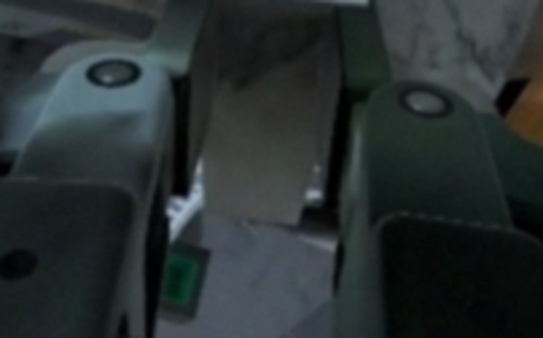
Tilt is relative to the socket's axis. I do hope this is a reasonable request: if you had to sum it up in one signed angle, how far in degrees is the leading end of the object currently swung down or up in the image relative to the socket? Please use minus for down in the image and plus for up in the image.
-3°
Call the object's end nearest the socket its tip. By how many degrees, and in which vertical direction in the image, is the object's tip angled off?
3° down
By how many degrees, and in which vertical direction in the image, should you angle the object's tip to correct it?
3° up
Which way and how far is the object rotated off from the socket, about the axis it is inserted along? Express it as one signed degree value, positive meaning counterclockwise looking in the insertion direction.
+5°
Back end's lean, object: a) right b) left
b
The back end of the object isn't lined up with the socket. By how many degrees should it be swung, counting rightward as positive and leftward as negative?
+19°
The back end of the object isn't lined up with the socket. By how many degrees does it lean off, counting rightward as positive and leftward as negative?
-19°
